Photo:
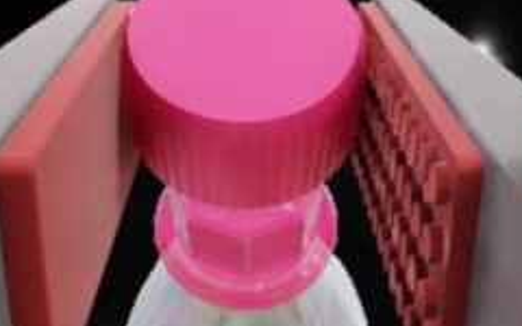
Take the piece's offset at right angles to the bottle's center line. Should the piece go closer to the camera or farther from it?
Farther
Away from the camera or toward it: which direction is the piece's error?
Toward the camera.
